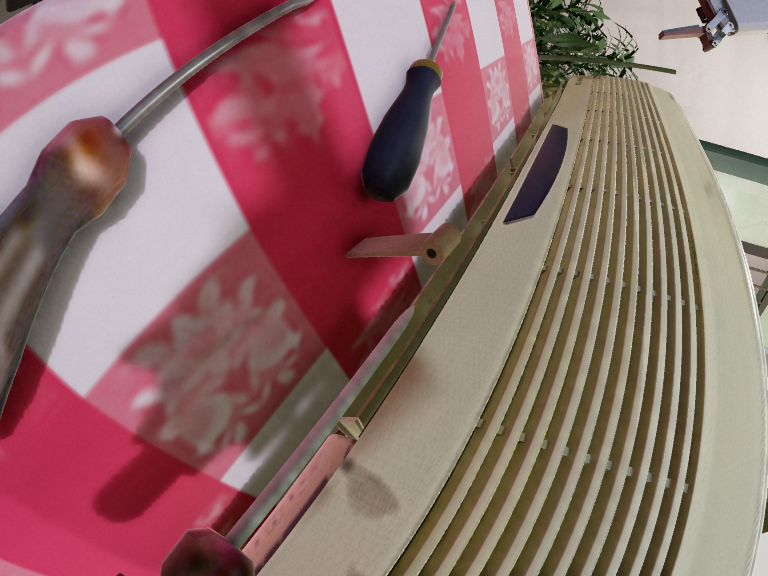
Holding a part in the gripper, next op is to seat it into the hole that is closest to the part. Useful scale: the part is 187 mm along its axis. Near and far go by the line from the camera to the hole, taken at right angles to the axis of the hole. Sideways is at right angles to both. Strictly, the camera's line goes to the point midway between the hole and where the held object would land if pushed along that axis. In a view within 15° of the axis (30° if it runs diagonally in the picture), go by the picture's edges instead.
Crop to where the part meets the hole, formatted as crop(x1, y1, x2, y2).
crop(330, 200, 480, 350)
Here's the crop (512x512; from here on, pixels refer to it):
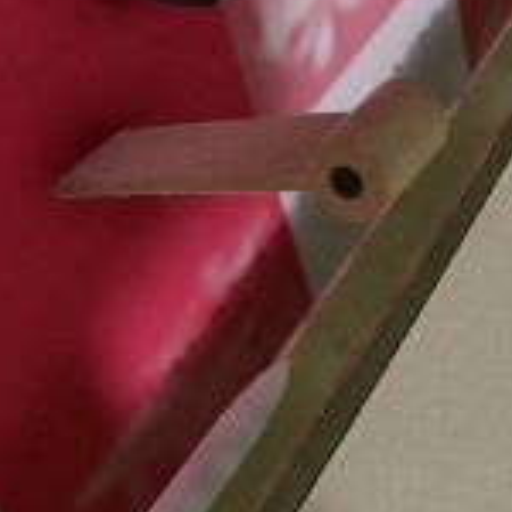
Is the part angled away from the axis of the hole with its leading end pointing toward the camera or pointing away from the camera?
away
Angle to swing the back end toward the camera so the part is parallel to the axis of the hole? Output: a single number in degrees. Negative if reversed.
-6
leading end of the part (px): (287, 362)
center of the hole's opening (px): (346, 182)
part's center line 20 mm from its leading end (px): (206, 473)
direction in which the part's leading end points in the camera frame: [0.47, -0.53, 0.70]
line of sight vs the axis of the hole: 43 degrees
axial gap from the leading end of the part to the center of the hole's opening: 32.9 mm
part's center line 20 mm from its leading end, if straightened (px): (189, 475)
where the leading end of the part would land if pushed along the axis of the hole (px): (411, 215)
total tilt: 7 degrees
